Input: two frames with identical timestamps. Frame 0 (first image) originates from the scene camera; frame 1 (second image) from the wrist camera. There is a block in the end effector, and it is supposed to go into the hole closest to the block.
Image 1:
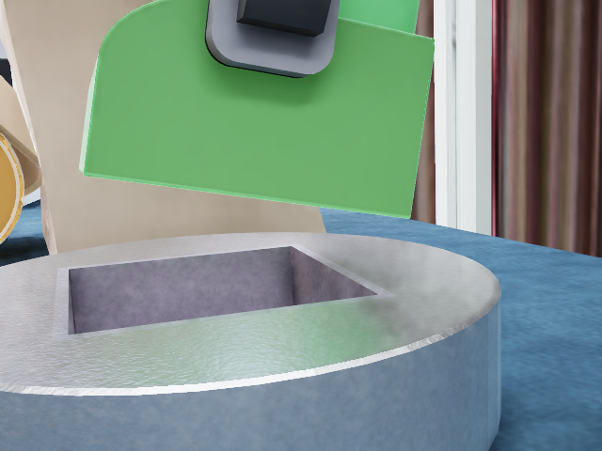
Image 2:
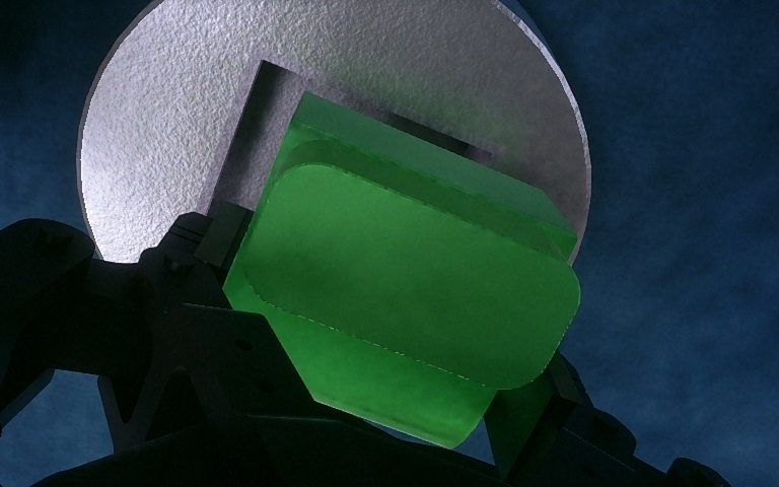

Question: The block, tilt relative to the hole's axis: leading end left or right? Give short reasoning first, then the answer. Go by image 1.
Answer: Leading end at [224, 192]
20 mm back along its center line: [236, 103]
If it were straight, that would be at [218, 102]
The difference has a component of 17.5 px right
At about 4.51 px/mm, that's 17.5 / 4.51 = 3.9 mm
Its tail end leans asin(3.9 / 20) = 11° that way, so its leading end points left
So: Left

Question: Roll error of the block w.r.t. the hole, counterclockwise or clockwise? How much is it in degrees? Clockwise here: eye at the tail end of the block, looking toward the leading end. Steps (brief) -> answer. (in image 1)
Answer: Across its leading end, its midline runs from [80, 172] to [351, 209]
Matched to the hole, that would run from [80, 172] to [351, 209]
So it's rolled about 0°
So: 0°

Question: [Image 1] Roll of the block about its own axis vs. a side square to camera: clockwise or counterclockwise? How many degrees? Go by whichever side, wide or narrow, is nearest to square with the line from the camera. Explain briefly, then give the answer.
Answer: Across its leading end, its midline runs from [80, 172] to [351, 209]
Square to the camera, that would run from [83, 172] to [359, 210]
So it's rolled about 12° counterclockwise
So: 12° counterclockwise

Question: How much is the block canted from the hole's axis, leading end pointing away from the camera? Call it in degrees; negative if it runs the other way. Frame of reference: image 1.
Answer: -5

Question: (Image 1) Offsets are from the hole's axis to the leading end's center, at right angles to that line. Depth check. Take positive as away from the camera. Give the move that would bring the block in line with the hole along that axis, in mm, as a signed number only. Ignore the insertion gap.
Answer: +10.3

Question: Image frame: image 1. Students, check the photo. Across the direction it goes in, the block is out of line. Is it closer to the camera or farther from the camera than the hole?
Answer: Closer
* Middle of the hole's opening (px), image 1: [205, 280]
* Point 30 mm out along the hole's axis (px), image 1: [197, 157]
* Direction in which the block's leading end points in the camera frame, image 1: [-0.14, 0.99, 0.05]
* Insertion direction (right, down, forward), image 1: [0.04, 0.99, 0.16]
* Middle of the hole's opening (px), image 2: [334, 208]
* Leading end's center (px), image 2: [376, 255]
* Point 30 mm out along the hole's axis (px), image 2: [326, 268]
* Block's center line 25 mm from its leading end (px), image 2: [377, 293]
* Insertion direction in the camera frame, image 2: [0.01, -0.52, 0.86]
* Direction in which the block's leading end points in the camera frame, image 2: [-0.03, -0.33, 0.95]
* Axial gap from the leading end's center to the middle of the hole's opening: 22.4 mm
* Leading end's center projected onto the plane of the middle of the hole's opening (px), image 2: [377, 211]
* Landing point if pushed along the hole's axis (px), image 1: [230, 288]

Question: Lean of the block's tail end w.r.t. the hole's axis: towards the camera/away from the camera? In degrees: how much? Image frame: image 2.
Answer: 12° towards

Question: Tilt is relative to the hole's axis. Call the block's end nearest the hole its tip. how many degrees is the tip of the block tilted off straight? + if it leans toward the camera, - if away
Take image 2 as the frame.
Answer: -12°
